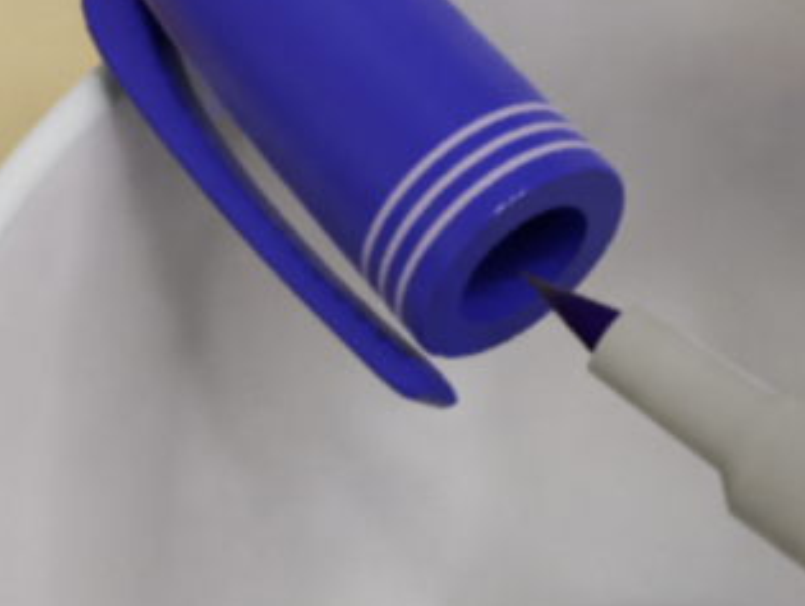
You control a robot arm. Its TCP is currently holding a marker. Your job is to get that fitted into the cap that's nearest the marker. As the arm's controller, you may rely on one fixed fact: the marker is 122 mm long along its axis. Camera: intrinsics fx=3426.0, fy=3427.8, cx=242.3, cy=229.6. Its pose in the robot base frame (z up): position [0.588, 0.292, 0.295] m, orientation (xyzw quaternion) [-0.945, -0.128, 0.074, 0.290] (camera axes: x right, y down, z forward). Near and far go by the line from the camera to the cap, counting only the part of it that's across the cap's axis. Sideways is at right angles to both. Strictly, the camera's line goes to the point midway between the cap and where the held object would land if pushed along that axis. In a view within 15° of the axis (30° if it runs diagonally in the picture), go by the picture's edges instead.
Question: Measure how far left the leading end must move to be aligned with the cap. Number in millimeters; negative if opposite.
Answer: -0.5

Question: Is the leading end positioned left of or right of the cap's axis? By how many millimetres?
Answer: 0.5 mm left

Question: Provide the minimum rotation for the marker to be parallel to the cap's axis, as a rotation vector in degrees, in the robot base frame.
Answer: [-3, -3, -15]

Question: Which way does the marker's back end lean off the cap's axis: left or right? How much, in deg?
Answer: 12.1° right

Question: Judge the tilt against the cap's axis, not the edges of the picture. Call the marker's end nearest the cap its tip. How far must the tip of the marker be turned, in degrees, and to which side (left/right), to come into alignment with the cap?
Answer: 12.1 degrees, right

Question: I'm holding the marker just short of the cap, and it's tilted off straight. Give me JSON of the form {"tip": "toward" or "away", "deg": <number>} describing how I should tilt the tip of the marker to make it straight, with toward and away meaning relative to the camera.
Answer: {"tip": "away", "deg": 10.0}

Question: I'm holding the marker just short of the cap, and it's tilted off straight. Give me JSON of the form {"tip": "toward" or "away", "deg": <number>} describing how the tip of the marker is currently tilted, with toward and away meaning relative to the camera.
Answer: {"tip": "toward", "deg": 10.0}

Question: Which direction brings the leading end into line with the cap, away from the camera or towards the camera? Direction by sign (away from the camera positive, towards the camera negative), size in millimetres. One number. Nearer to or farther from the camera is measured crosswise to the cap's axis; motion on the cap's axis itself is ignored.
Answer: +9.5

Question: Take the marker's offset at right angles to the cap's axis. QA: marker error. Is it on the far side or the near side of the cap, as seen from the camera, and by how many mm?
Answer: Near side, 9.5 mm

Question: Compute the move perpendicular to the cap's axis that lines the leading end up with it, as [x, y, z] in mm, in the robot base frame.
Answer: [2.4, 3.3, -8.6]

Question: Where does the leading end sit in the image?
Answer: [516, 268]

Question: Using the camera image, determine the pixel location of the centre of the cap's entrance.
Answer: [523, 265]

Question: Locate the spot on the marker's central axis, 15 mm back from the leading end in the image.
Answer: [699, 399]

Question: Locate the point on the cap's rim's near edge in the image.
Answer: [500, 239]

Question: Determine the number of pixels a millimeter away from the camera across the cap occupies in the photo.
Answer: 6.2

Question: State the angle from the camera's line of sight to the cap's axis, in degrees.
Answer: 64.8

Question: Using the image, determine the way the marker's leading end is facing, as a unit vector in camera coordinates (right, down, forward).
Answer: [-0.76, -0.56, 0.33]

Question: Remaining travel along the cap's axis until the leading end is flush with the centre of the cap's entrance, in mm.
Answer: 4.3 mm

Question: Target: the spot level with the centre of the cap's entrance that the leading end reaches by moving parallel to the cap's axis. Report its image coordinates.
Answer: [477, 225]

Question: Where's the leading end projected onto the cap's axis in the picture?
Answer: [562, 307]
